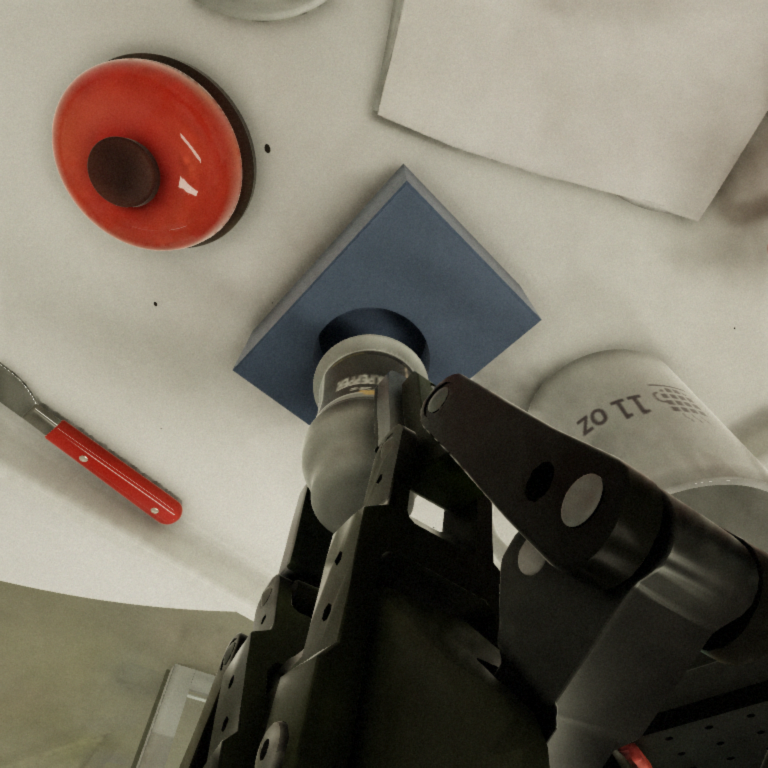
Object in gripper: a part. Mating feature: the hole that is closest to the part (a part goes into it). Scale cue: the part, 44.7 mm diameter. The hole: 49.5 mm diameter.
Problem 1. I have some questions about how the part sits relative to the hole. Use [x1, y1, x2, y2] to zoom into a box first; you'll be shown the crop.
[150, 190, 560, 600]
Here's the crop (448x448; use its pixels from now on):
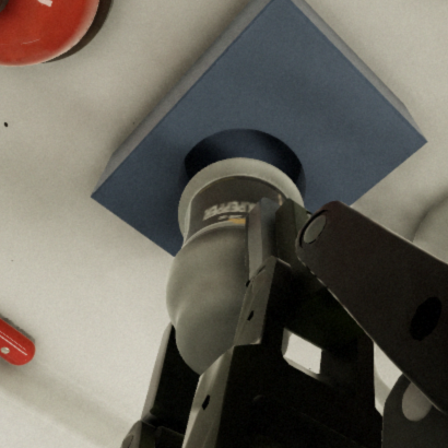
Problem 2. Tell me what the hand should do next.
Tilt the part's tail end 5° farther from the camera, pivoting on its leading end. Then slide it straight in.
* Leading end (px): [241, 215]
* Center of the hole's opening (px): [241, 188]
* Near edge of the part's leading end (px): [244, 156]
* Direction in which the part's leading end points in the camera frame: [0.01, -0.45, 0.89]
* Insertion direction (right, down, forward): [0.00, -0.53, 0.85]
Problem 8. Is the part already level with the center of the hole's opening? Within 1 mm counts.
No
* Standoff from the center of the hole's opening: 20.0 mm
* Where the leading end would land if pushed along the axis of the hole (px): [242, 188]
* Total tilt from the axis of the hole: 5°
